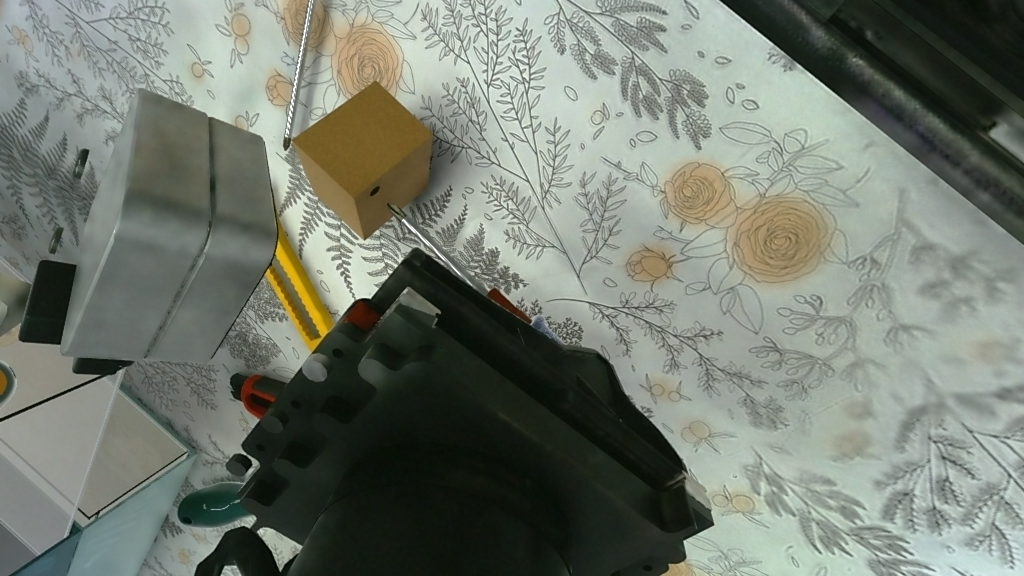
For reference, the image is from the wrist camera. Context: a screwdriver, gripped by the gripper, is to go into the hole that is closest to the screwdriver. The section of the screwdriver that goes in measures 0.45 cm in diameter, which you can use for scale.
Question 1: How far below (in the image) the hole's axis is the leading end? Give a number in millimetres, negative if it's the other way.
0.2

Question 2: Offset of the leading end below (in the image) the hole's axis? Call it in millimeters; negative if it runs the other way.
0.2

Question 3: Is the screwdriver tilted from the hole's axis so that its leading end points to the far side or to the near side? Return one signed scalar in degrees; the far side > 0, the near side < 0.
-4

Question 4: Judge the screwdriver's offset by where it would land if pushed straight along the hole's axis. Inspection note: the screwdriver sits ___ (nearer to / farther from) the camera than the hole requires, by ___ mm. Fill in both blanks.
Farther from, 2.5 mm

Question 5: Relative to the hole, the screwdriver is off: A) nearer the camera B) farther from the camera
B

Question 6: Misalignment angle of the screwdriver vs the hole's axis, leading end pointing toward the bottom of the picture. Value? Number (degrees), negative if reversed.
0

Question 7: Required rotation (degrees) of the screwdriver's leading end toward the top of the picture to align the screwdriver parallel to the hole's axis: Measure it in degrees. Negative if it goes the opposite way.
0
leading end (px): [387, 203]
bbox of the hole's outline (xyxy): [369, 186, 379, 196]
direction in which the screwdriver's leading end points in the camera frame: [-0.73, -0.68, -0.06]
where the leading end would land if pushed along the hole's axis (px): [376, 193]
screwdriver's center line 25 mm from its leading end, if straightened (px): [429, 243]
